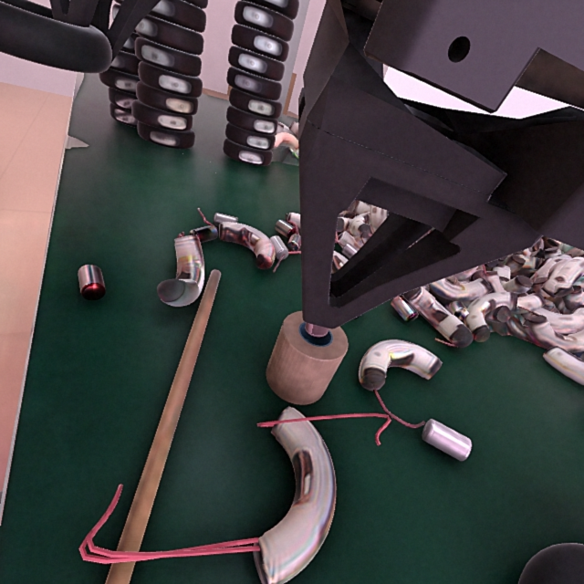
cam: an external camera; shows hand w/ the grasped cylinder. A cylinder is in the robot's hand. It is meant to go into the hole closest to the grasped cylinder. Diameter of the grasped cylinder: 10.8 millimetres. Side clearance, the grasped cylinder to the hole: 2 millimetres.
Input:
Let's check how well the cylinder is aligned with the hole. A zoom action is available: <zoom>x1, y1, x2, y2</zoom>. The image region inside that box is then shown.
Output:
<zoom>270, 280, 370, 380</zoom>
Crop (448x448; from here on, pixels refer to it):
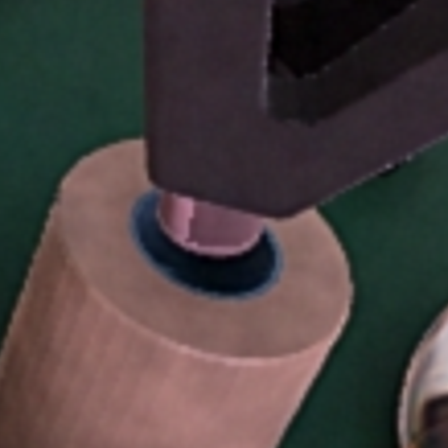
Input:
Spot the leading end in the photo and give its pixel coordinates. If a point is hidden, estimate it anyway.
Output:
(209, 220)
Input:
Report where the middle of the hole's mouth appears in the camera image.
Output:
(206, 240)
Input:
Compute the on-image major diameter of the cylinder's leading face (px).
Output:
107 px
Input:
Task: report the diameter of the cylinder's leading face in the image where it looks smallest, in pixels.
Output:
76 px
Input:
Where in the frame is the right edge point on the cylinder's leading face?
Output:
(261, 237)
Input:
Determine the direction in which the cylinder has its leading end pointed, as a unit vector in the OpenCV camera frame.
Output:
[-0.10, 0.77, 0.63]
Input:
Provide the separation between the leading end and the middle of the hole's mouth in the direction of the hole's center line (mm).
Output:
2.7 mm
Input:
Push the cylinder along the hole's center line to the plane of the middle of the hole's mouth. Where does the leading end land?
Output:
(201, 239)
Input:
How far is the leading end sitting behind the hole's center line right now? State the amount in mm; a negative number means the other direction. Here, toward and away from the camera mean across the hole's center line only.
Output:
-0.3
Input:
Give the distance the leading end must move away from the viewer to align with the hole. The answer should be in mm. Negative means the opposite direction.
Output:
0.3
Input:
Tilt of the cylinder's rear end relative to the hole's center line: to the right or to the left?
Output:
Left
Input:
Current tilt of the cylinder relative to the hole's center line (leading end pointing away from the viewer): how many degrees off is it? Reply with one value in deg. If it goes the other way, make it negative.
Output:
7
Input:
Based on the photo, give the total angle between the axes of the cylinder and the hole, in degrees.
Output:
11°
